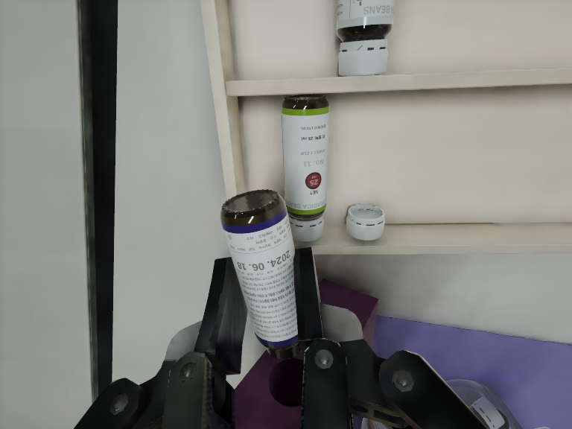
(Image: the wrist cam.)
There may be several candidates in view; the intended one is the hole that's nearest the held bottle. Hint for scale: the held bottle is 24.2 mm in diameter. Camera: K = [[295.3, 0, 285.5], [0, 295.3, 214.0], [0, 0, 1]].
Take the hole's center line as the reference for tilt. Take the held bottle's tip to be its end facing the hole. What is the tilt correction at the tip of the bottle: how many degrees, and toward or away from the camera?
4° away from the camera

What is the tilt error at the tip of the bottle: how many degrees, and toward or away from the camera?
4° toward the camera

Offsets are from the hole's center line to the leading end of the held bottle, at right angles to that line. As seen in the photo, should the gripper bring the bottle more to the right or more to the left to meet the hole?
It should bring it more to the right.

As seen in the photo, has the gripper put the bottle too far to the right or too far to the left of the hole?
It has put it too far to the left.

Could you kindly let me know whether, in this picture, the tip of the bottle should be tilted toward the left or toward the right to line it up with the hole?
The tip should be tilted toward the left.

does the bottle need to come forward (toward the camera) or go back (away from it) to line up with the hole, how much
back, 1.0 mm

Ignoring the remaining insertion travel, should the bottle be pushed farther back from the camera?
Yes.
